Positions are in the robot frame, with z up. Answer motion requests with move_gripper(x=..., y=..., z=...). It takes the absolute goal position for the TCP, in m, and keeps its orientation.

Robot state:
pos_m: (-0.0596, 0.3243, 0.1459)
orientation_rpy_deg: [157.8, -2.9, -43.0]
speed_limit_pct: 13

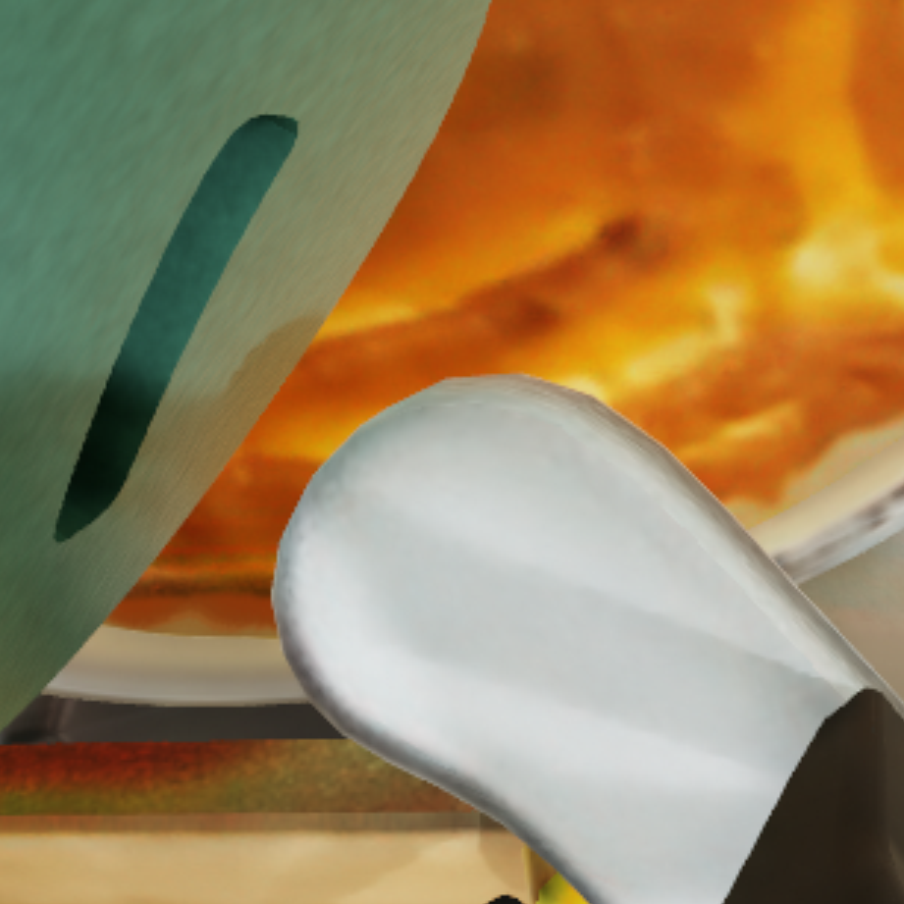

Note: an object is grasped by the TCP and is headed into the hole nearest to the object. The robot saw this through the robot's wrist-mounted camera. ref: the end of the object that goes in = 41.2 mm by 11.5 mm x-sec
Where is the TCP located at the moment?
(-0.0596, 0.3243, 0.1459)
